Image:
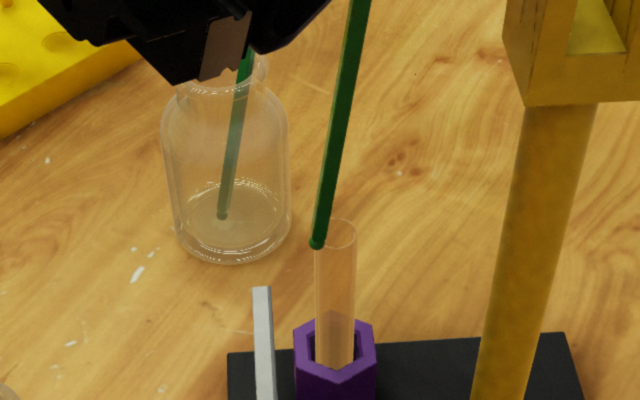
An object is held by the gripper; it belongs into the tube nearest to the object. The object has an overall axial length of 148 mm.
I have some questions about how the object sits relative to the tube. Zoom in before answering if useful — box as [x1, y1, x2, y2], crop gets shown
[230, 140, 420, 330]
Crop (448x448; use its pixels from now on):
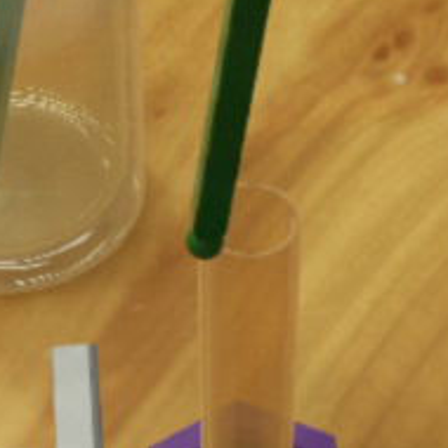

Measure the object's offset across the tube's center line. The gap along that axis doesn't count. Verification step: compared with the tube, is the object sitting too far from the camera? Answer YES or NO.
NO

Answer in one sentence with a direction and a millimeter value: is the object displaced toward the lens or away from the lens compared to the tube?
It is displaced 7.1 mm toward the lens.

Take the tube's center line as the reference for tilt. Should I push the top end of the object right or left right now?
Left

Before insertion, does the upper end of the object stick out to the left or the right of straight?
right

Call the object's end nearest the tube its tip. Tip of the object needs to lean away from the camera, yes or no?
No

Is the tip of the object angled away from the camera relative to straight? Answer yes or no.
yes

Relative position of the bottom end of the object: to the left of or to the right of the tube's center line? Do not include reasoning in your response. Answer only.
Left

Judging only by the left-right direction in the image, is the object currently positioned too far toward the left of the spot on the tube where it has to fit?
Yes

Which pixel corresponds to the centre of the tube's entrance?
(249, 219)

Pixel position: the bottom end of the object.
(202, 252)

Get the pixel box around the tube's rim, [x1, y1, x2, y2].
[205, 187, 293, 252]

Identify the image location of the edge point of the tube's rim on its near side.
(250, 252)

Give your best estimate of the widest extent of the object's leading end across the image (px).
36

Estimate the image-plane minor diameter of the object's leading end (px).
28

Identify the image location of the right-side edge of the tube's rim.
(294, 220)

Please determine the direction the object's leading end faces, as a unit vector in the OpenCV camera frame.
[-0.11, 0.64, 0.76]

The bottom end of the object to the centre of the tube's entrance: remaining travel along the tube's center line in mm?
2.1 mm

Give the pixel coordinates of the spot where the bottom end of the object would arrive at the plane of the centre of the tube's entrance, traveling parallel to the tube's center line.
(202, 263)

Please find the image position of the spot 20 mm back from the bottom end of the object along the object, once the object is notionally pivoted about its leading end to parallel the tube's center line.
(202, 134)
